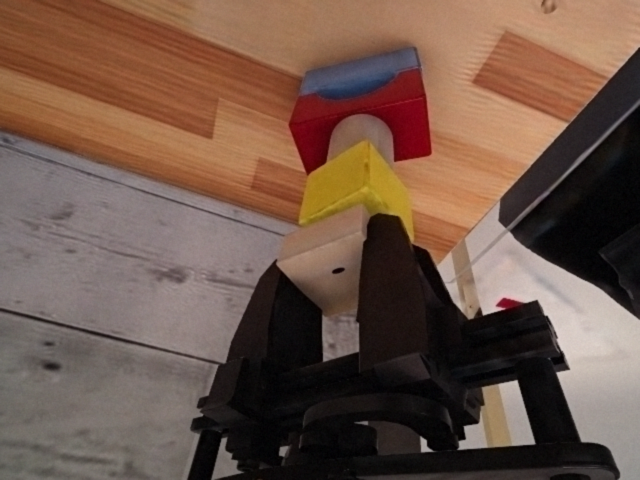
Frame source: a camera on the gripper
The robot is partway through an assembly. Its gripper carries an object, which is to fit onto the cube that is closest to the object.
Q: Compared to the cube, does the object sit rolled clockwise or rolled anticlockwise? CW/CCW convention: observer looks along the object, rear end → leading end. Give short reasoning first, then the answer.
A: Across its leading end, its midline runs from (308, 262) to (384, 235)
Matched to the cube, that would run from (310, 265) to (382, 232)
So it's rolled about 6° clockwise
Answer: Clockwise

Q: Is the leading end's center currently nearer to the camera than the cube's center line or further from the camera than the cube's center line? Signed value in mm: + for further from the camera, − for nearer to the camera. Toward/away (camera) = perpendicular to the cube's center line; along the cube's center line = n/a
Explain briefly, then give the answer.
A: Leading end at (344, 249), cube at (355, 234)
Gap along the axis ≈ 4.4 mm
Pushed straight on, it lands at (345, 240)
Its miss has a component of 6.6 px further from the camera
Scale that way ≈ 2.09 px/mm
Offset = 6.6 / 2.09 = 3.2 mm
Answer: 3.2

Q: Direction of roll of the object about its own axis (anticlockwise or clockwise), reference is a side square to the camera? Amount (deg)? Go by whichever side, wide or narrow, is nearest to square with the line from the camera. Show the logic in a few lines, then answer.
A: Across its leading end, its midline runs from (308, 262) to (384, 235)
Square to the camera, that would run from (301, 244) to (388, 255)
So it's rolled about 35° anticlockwise
Answer: Anticlockwise, 35°

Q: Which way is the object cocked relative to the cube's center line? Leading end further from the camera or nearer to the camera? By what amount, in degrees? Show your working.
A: Leading end at (344, 249)
10 mm back along its center line: (341, 271)
If it were straight, that would be at (342, 272)
The difference has a component of 1.0 px nearer to the camera
At about 2.04 px/mm, that's 1.0 / 2.04 = 0.5 mm
Its rear end leans asin(0.5 / 10) = 3° that way, so its leading end points further from the camera
Answer: Further, 3°

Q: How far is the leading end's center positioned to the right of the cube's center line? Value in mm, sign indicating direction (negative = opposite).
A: -3.5

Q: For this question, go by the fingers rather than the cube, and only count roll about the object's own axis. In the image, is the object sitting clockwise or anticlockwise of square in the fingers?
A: clockwise

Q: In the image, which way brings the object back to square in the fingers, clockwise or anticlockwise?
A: anticlockwise

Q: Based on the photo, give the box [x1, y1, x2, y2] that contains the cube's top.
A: [296, 186, 414, 272]

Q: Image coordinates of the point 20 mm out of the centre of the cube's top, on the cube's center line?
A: (353, 280)

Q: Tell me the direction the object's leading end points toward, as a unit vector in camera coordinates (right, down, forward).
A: [0.13, -0.67, 0.73]
